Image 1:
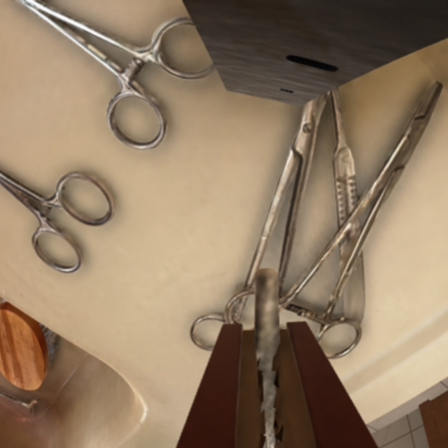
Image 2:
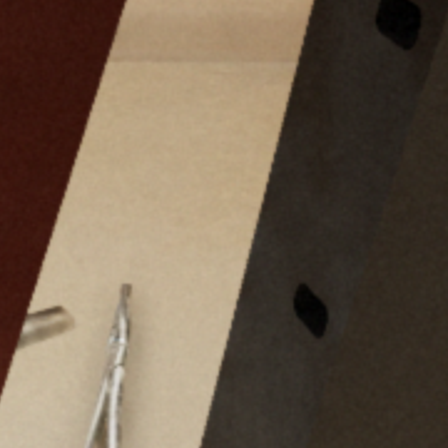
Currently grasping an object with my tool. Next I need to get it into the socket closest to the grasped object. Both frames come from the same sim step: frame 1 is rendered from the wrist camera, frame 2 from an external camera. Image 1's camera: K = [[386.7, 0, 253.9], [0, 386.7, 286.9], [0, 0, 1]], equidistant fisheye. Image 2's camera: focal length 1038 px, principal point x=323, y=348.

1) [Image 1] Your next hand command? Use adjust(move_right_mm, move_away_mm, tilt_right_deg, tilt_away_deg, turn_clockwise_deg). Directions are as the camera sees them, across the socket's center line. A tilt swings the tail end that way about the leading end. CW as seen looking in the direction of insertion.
adjust(-0.4, 2.2, -13, -7, 0)
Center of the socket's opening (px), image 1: x=312, y=63
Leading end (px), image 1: x=266, y=269
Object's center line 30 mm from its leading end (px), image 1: x=267, y=420
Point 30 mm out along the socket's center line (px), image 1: x=262, y=271
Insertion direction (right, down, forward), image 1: [0.21, -0.90, -0.37]
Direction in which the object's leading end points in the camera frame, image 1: [-0.03, -0.89, -0.46]
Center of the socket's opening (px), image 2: x=310, y=310
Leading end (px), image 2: x=69, y=316
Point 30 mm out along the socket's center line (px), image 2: x=54, y=335
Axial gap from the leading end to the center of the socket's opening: 28.8 mm
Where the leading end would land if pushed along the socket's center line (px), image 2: x=315, y=295
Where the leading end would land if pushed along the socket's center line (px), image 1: x=316, y=60
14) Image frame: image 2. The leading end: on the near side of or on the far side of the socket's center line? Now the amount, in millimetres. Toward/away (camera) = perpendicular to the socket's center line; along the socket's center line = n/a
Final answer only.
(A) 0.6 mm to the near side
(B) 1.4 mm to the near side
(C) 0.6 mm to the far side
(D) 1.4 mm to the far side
B
